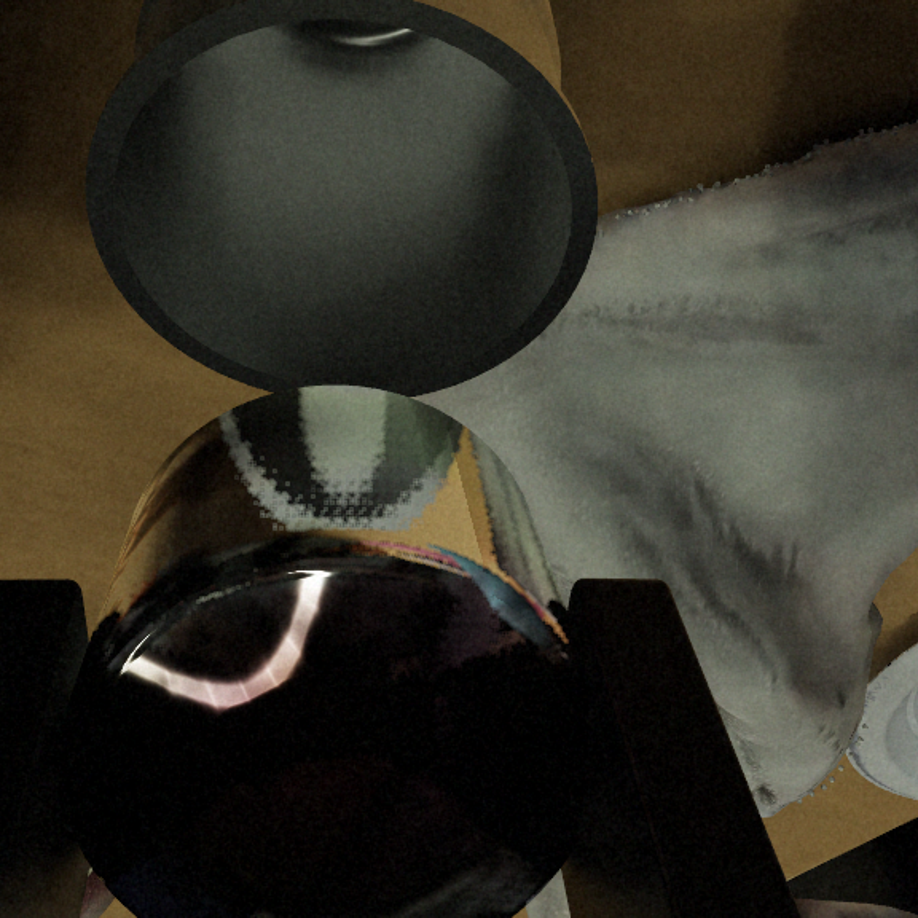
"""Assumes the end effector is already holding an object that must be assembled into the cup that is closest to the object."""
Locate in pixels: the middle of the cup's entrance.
[346, 228]
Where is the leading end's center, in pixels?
[335, 575]
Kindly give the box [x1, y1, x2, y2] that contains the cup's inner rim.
[114, 17, 570, 383]
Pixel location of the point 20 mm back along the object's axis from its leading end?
[334, 703]
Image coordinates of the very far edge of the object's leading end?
[330, 743]
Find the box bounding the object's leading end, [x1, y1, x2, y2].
[125, 383, 537, 743]
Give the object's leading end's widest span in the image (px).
412 px
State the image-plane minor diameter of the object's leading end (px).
360 px
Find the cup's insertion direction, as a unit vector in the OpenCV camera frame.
[-0.04, -0.76, 0.64]
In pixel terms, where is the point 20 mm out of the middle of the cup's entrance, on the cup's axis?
[341, 350]
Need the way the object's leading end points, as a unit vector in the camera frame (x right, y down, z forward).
[-0.09, -0.39, 0.92]
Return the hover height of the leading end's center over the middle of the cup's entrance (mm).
45.2 mm
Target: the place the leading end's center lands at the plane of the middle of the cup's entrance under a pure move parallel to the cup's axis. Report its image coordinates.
[346, 255]
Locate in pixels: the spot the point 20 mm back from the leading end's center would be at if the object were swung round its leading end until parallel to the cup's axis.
[328, 781]
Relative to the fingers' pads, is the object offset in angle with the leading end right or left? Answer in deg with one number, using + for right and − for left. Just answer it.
+1
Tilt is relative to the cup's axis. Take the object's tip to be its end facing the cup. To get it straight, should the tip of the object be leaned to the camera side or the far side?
Lean it 27° to the camera side.
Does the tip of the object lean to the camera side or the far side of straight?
It leans to the far side, by 27°.
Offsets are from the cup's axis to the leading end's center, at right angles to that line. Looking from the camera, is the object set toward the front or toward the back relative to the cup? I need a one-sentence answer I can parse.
It is set toward the back.
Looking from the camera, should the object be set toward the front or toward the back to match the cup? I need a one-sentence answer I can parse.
It should be set toward the front.
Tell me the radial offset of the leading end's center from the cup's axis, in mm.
4.0 mm
